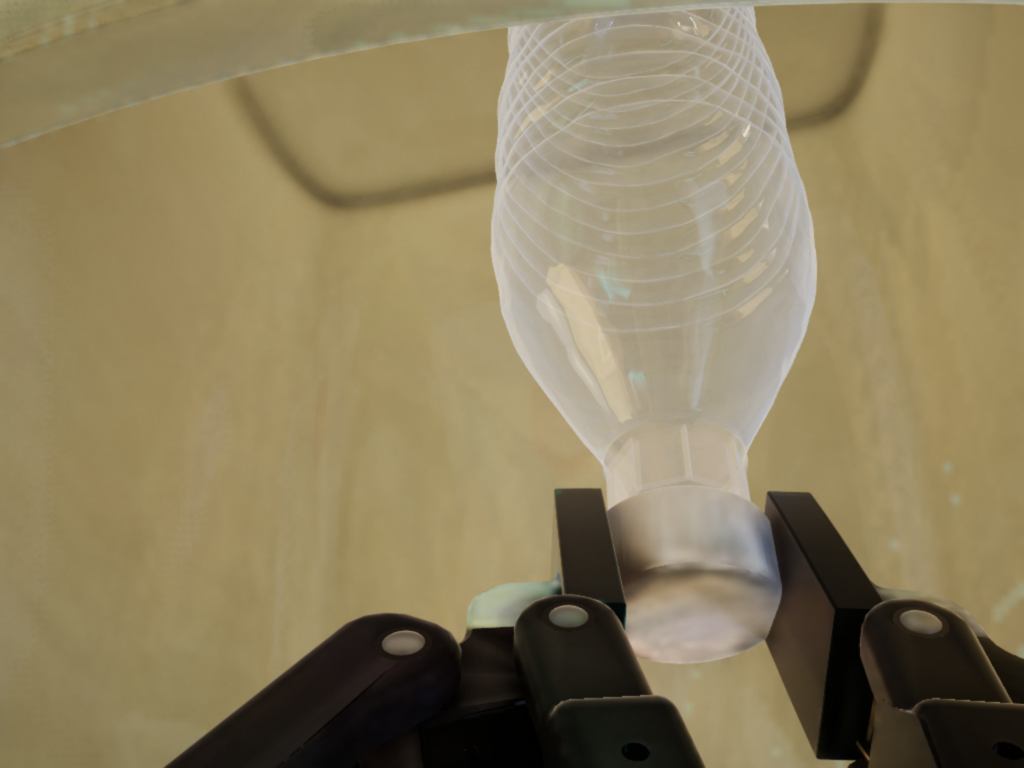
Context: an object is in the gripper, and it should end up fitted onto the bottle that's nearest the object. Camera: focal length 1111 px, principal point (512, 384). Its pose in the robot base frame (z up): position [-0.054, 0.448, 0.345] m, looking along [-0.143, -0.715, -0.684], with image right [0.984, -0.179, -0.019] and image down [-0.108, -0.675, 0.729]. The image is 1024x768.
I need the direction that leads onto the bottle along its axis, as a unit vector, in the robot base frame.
[0.00, 0.00, -1.00]

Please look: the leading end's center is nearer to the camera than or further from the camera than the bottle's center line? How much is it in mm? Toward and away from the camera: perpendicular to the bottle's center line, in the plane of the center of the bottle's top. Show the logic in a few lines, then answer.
Leading end at (679, 538), bottle at (680, 519)
Gap along the axis ≈ 6.7 mm
Pushed straight on, it lands at (675, 503)
Its miss has a component of 16.5 px nearer to the camera
Scale that way ≈ 3.77 px/mm
Offset = 16.5 / 3.77 = 4.4 mm
Answer: Nearer, 4.4 mm

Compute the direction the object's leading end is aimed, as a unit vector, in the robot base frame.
[-0.01, 0.00, -1.00]

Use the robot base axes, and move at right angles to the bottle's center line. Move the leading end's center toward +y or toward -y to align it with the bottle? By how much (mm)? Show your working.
Move to the right ≈ 0.5 mm, along [1.00, -0.01, 0.00]
Move further from the camera ≈ 4.4 mm, along [-0.01, -1.00, 0.00]
y: 0.5 × -0.01 + 4.4 × -1.0 = -4.4 mm
Answer: -y, 4.4 mm

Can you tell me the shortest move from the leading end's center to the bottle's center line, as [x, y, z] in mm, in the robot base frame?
[0.4, -4.4, 0.0]

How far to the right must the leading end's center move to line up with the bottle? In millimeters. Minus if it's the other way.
+0.5

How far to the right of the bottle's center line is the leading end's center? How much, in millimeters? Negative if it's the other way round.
-0.5

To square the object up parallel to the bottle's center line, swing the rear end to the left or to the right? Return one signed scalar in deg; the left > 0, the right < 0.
+1
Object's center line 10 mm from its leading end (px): (685, 594)
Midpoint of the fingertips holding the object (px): (678, 547)
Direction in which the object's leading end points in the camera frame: [0.01, -0.73, 0.69]
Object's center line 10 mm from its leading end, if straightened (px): (685, 594)
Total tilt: 1°
